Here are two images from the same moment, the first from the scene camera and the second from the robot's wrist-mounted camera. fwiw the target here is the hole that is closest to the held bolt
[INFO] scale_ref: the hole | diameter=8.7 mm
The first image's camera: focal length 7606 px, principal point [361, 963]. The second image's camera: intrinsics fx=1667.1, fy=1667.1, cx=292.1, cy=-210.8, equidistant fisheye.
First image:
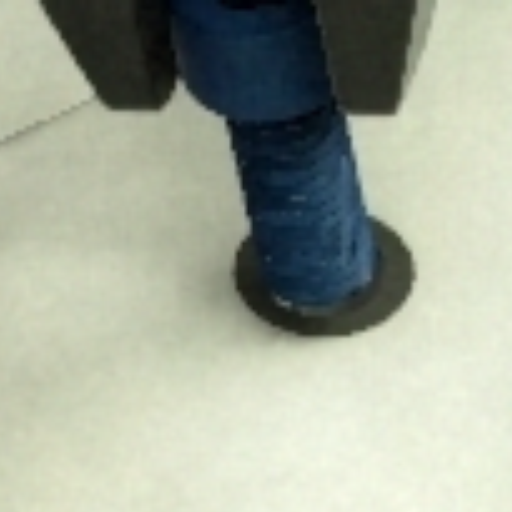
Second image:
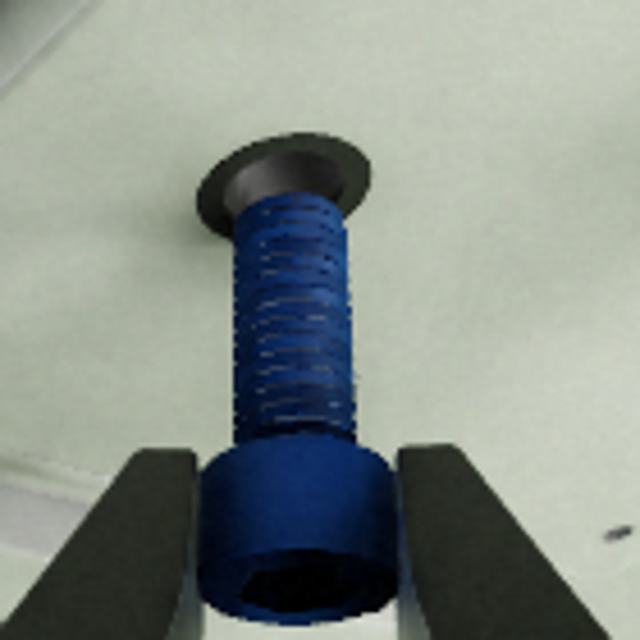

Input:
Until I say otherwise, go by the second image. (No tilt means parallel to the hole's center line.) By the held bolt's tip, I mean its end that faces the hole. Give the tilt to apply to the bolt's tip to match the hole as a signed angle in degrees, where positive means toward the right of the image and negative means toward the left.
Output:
-10°

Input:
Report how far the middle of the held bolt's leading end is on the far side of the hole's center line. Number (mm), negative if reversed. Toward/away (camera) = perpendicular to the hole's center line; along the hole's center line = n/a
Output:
1.8

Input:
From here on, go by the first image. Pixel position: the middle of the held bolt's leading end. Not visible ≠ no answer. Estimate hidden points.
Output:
[319, 270]

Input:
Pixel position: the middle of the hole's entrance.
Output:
[324, 270]

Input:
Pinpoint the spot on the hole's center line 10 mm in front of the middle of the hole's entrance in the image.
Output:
[327, 170]

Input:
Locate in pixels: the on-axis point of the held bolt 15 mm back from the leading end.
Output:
[285, 116]

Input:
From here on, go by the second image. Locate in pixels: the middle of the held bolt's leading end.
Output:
[290, 226]

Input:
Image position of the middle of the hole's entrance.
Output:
[284, 191]

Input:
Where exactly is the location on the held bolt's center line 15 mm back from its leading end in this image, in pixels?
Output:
[294, 408]

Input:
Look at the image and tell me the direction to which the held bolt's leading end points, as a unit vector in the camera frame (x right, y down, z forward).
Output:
[-0.02, -0.63, 0.78]

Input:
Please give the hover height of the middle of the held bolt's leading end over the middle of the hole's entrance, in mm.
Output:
1.8 mm

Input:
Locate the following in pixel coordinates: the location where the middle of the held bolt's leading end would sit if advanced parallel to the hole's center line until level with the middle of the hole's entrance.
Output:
[285, 206]

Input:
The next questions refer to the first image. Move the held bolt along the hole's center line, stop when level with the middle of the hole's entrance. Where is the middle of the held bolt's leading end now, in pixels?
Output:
[319, 288]

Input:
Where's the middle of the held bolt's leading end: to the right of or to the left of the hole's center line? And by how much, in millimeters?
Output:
left, 0.3 mm
